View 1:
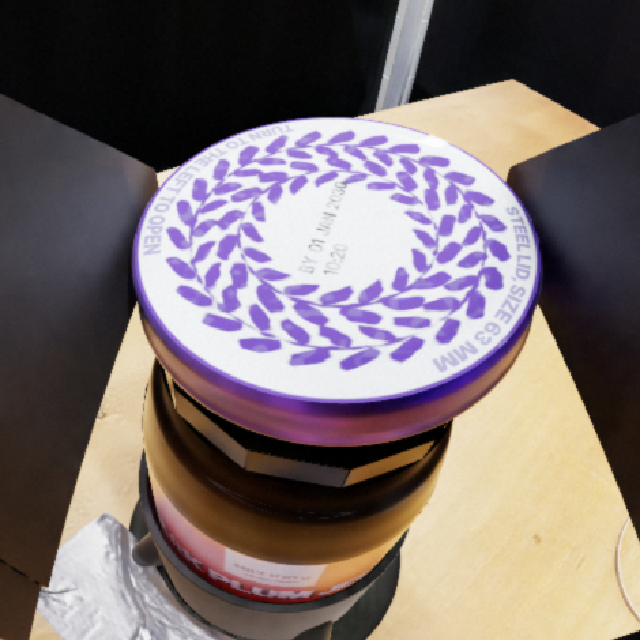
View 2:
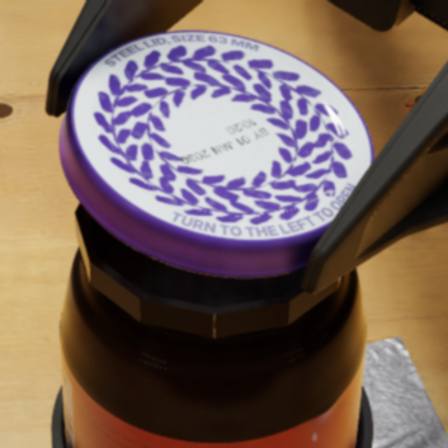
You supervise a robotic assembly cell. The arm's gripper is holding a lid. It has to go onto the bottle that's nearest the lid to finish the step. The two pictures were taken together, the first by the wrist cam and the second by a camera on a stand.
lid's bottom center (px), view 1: (336, 263)
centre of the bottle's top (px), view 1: (321, 321)
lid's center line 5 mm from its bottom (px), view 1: (337, 241)
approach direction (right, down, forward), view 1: [-0.19, 0.79, 0.57]
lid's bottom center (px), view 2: (216, 161)
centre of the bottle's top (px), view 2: (215, 214)
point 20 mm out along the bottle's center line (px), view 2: (217, 143)
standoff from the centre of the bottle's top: 15 mm
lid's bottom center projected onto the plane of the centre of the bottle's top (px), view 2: (214, 214)
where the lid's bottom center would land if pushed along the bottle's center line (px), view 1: (321, 321)

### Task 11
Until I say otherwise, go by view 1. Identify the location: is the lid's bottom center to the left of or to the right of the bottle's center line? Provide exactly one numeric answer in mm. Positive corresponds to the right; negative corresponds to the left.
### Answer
0

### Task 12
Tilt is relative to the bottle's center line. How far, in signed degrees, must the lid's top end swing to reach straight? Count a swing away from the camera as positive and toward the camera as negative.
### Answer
+6°

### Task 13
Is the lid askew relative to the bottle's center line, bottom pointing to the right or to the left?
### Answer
right
